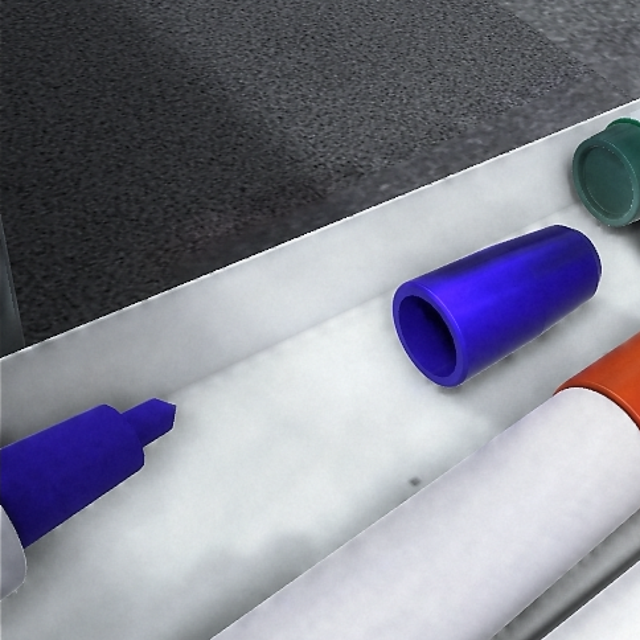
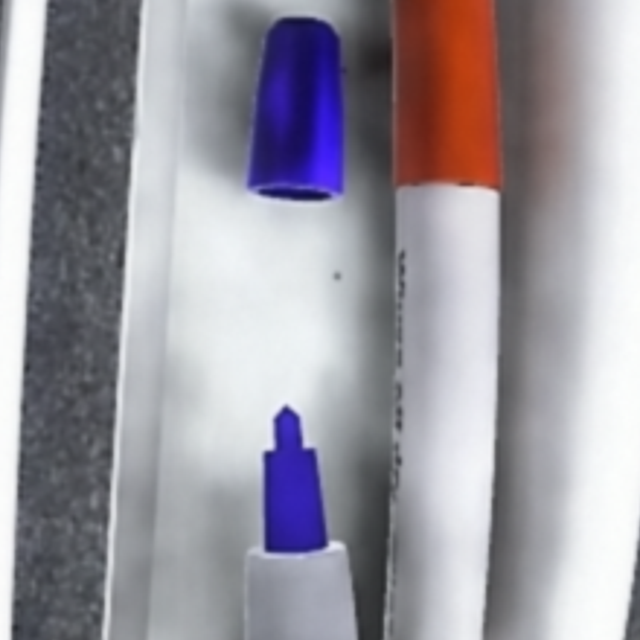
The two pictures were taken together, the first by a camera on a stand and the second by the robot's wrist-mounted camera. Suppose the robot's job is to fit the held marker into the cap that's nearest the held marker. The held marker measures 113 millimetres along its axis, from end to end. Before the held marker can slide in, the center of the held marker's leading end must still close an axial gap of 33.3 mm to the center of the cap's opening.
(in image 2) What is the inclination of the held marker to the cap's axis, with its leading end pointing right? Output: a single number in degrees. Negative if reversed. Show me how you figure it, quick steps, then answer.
Leading end at (285, 404)
30 mm back along its center line: (299, 598)
If it were straight, that would be at (269, 598)
The difference has a component of 29.3 px right
At about 6.44 px/mm, that's 29.3 / 6.44 = 4.5 mm
Its back end leans asin(4.5 / 30) = 9° that way, so its leading end points left
Final answer: -9
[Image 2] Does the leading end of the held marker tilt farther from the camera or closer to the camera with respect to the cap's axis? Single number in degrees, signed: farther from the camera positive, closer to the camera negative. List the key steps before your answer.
If it were straight, the held marker would be seen about 92° from end-on
It's seen about 92° from end-on
Its back end leans 92 - 92 = 0°
Final answer: 0
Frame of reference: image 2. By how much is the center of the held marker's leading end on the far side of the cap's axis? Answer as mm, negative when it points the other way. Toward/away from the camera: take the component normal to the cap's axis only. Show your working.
Image 2: leading end at (285, 404), cap at (294, 193)
Image 1: leading end at (176, 405), cap at (427, 336)
Let g be the gap along the axis, d the offset away from image 2's camera, and s the offset to the right in image 2
s ≈ 0.7 mm
In image 2 it looks 31.6 mm out along the axis: 0.99 g + 0.16 d = 31.6
In image 1 it looks -5.9 mm across the axis (down is positive): 0.87 d + 0.49 s = -5.9
Solving: g = 33.1 mm, d = -7.2 mm
Final answer: -7.2
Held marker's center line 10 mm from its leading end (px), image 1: (93, 452)
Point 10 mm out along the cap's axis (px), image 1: (364, 369)
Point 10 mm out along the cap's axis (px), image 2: (291, 255)
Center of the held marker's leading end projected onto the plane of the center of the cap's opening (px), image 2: (299, 186)
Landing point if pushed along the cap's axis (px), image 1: (419, 289)
